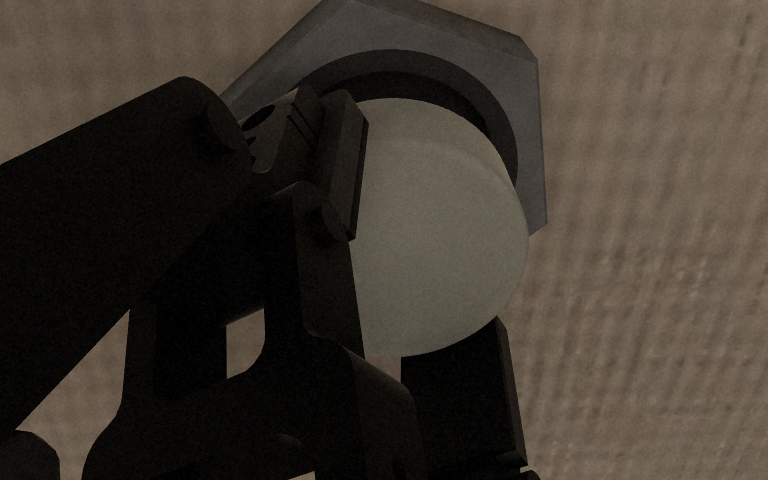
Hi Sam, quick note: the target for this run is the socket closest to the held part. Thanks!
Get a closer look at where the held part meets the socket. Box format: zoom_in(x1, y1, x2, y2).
zoom_in(110, 0, 580, 470)
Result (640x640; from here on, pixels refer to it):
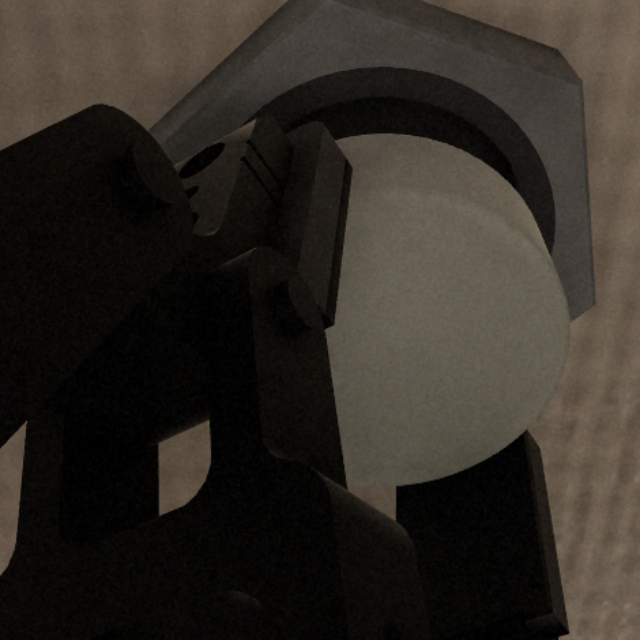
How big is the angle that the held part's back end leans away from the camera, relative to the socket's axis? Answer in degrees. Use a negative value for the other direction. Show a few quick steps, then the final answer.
Leading end at (381, 286)
10 mm back along its center line: (385, 323)
If it were straight, that would be at (386, 321)
The difference has a component of 1.5 px away from the camera
At about 5.82 px/mm, that's 1.5 / 5.82 = 0.3 mm
Its back end leans asin(0.3 / 10) = 2° that way, so its leading end points toward the camera
Answer: 2
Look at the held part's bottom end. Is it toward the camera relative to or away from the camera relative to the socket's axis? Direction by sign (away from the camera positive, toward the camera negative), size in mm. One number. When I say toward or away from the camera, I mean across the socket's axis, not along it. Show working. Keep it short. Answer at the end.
Leading end at (381, 286), socket at (378, 243)
Gap along the axis ≈ 23.2 mm
Pushed straight in, it lands at (371, 218)
Its miss has a component of 25.6 px toward the camera
Scale that way ≈ 5.09 px/mm
Offset = 25.6 / 5.09 = 5.0 mm
Answer: -5.0
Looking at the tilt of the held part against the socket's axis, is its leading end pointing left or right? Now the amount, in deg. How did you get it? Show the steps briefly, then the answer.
Leading end at (381, 286)
10 mm back along its center line: (385, 323)
If it were straight, that would be at (386, 321)
The difference has a component of 1.1 px left
At about 6.95 px/mm, that's 1.1 / 6.95 = 0.2 mm
Its back end leans asin(0.2 / 10) = 1° that way, so its leading end points right
Answer: right, 1 deg
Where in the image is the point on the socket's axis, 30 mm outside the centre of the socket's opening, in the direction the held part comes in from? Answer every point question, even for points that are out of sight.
(391, 337)
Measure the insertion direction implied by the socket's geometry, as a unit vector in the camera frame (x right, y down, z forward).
[-0.06, -0.54, 0.84]
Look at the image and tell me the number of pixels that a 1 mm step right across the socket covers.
5.7
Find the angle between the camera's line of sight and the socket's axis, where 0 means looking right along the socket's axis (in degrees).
28 deg
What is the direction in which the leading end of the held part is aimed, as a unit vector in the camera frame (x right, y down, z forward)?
[-0.05, -0.57, 0.82]
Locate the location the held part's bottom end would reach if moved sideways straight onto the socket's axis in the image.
(388, 313)
